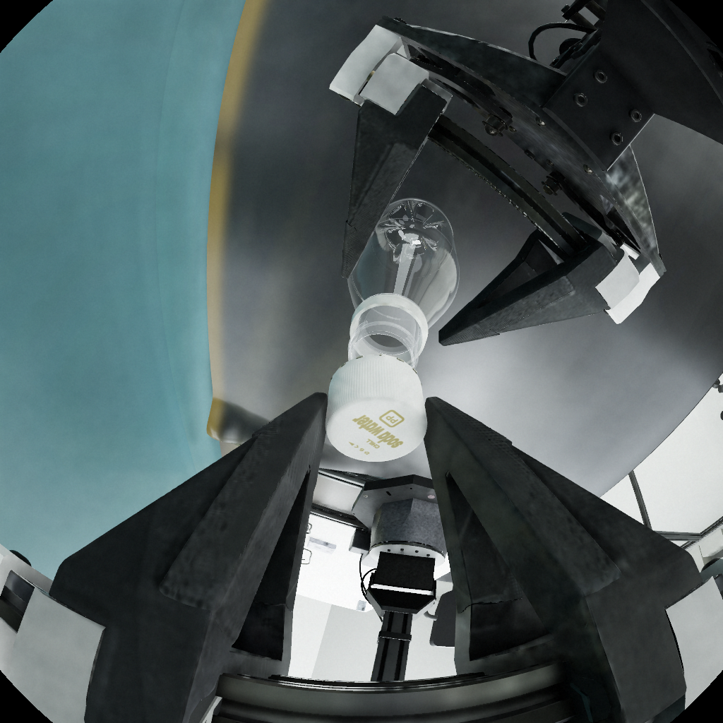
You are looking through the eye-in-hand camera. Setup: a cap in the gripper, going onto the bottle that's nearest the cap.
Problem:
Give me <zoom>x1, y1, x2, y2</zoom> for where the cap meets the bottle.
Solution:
<zoom>290, 300, 450, 460</zoom>
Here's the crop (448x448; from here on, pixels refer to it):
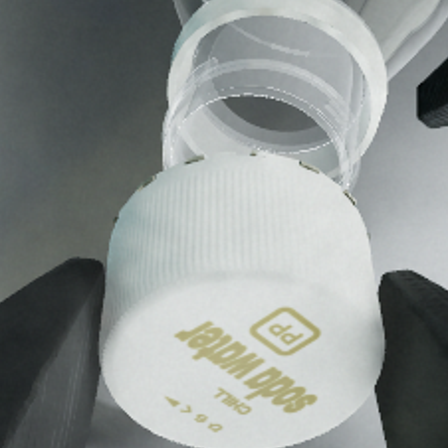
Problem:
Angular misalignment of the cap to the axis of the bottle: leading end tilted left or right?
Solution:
Left
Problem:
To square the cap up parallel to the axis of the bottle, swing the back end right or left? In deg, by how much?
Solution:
11° left
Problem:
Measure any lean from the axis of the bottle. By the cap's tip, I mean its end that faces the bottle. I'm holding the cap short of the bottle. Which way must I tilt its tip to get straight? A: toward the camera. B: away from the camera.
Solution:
A
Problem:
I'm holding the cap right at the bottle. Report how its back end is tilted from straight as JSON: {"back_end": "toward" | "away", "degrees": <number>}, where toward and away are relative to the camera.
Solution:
{"back_end": "toward", "degrees": 2}
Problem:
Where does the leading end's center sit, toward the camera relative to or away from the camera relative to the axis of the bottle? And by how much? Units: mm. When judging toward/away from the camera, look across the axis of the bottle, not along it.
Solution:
2.3 mm away
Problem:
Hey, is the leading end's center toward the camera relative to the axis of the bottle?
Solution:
No
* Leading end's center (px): (239, 255)
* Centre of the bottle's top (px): (255, 168)
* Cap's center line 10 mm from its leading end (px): (240, 316)
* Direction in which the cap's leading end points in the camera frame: [0.01, -0.60, 0.80]
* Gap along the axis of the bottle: 14.1 mm
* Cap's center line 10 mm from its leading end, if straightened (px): (223, 314)
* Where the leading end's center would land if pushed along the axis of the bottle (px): (257, 183)
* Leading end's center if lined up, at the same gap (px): (236, 239)
